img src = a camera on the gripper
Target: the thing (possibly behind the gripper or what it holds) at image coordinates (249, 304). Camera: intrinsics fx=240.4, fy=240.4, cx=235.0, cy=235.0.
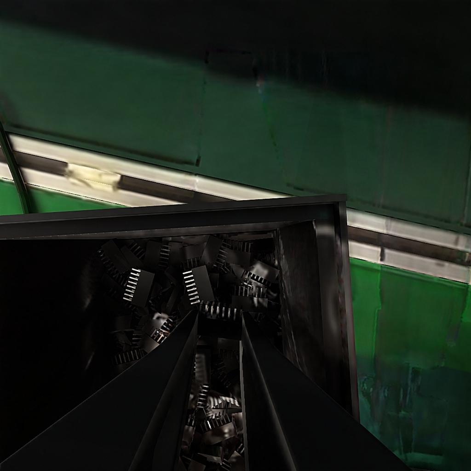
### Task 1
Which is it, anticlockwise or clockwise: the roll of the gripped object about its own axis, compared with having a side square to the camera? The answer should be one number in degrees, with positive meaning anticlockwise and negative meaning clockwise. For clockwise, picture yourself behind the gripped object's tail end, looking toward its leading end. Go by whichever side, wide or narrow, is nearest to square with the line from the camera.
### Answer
11
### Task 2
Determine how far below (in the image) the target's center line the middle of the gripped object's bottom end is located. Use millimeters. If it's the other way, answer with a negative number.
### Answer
-2.3
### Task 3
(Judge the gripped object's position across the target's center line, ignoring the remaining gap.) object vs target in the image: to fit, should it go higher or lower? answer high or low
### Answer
low
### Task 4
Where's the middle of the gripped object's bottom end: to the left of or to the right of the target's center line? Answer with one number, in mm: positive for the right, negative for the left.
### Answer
-13.9
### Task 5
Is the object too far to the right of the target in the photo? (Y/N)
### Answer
N
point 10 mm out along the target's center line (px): [250, 309]
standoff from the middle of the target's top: 29.8 mm
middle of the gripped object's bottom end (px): [220, 317]
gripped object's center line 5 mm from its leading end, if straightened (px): [220, 321]
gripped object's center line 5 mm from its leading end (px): [219, 322]
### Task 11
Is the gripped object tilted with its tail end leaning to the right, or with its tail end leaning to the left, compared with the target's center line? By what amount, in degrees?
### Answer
4° left
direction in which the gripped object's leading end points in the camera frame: [0.09, -0.17, 0.98]
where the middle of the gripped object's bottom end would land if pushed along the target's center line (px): [225, 300]
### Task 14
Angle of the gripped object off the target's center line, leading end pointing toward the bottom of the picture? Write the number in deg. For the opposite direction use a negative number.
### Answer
-10
